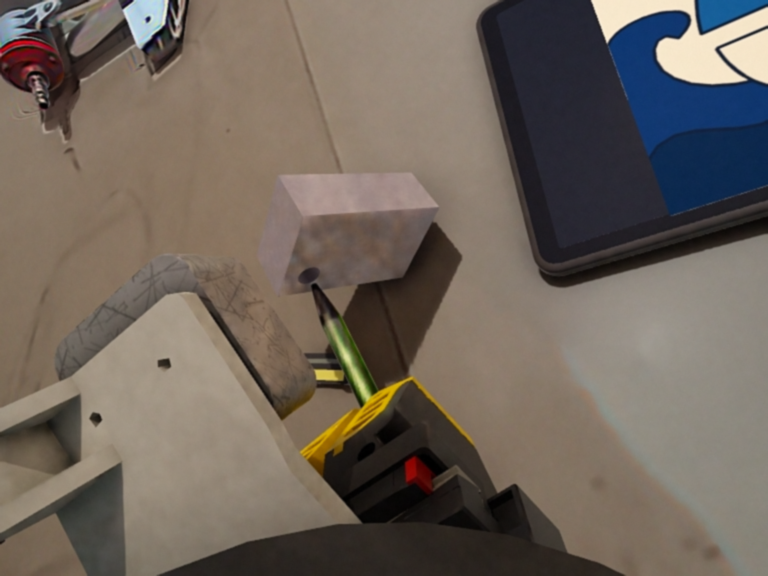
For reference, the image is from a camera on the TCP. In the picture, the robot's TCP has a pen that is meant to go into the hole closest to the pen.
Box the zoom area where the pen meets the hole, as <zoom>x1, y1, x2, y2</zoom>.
<zoom>270, 230, 370, 330</zoom>
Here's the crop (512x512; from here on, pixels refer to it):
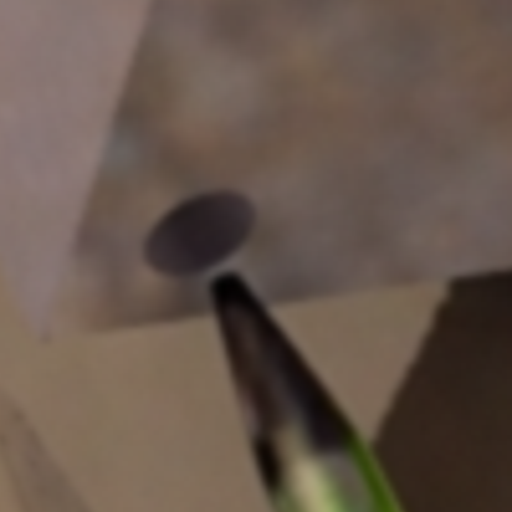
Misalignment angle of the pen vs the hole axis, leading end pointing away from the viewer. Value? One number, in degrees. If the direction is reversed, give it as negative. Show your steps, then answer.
If it were straight, the pen would be seen about 55° from end-on
It's seen about 58° from end-on
Its rear end leans 58 - 55 = 3° away from the viewer, so its leading end points toward the viewer
Answer: -3
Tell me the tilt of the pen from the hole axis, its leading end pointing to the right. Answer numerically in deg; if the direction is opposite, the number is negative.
3
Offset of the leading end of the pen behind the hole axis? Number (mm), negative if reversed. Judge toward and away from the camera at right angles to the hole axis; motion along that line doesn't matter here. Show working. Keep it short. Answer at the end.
Leading end at (220, 273), hole at (200, 234)
Gap along the axis ≈ 4.7 mm
Pushed straight in, it lands at (199, 236)
Its miss has a component of 1.4 px away from the viewer
Scale that way ≈ 6.52 px/mm
Offset = 1.4 / 6.52 = 0.2 mm
Answer: 0.2
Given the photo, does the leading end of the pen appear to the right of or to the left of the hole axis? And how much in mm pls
left, 0.2 mm
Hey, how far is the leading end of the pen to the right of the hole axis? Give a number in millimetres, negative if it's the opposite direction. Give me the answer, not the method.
-0.2
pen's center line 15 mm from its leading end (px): (285, 406)
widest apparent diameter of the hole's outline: 120 px
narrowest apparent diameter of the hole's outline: 70 px
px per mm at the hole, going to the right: 11.2
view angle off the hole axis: 54 degrees
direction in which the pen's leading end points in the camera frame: [-0.44, -0.77, 0.46]
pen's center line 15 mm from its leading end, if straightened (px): (290, 399)
